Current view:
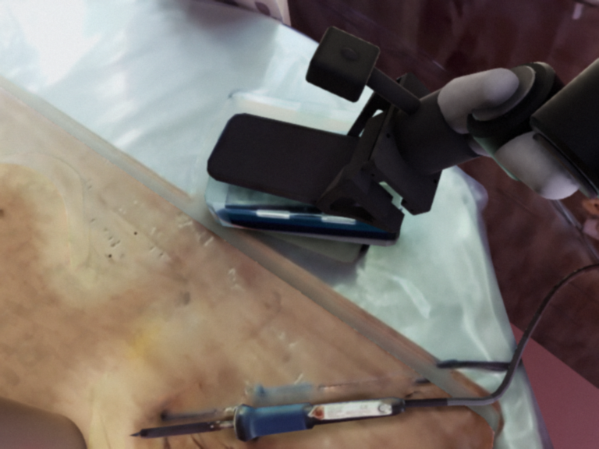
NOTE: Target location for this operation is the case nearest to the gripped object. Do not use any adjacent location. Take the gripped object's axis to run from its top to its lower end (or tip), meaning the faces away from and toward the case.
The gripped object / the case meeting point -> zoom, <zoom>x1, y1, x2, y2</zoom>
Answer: <zoom>150, 10, 520, 380</zoom>
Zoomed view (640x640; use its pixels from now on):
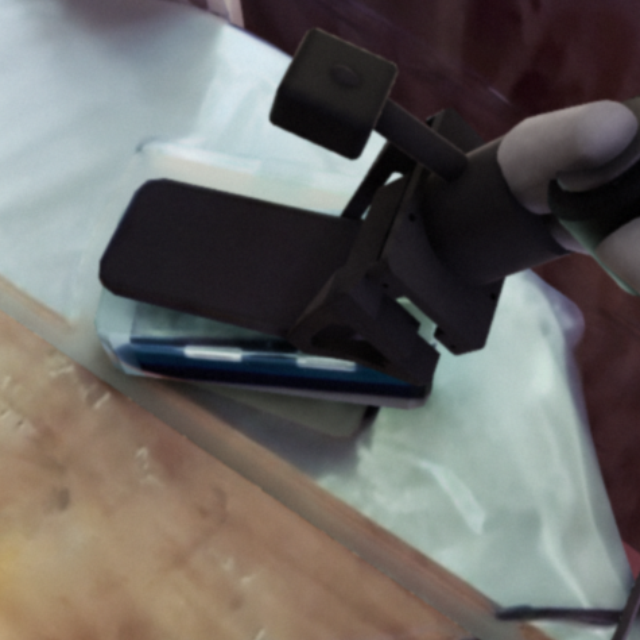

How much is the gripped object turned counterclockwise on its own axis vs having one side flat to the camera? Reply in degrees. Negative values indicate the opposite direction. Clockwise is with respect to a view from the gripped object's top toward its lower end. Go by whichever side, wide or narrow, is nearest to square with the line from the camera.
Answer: -32.9

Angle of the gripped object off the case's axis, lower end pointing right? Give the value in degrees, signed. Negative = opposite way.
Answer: 1.5

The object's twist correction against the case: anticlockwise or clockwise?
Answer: The twist correction is anticlockwise.

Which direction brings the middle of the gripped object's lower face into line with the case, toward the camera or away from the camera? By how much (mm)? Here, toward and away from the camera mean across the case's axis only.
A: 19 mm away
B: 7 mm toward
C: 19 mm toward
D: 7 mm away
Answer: D

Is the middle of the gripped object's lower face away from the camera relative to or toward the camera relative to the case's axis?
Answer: Toward
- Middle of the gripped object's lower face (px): (248, 265)
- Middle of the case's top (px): (270, 279)
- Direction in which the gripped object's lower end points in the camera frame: [0.13, 0.46, 0.88]
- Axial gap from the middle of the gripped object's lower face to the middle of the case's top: 29 mm
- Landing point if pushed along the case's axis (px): (254, 292)
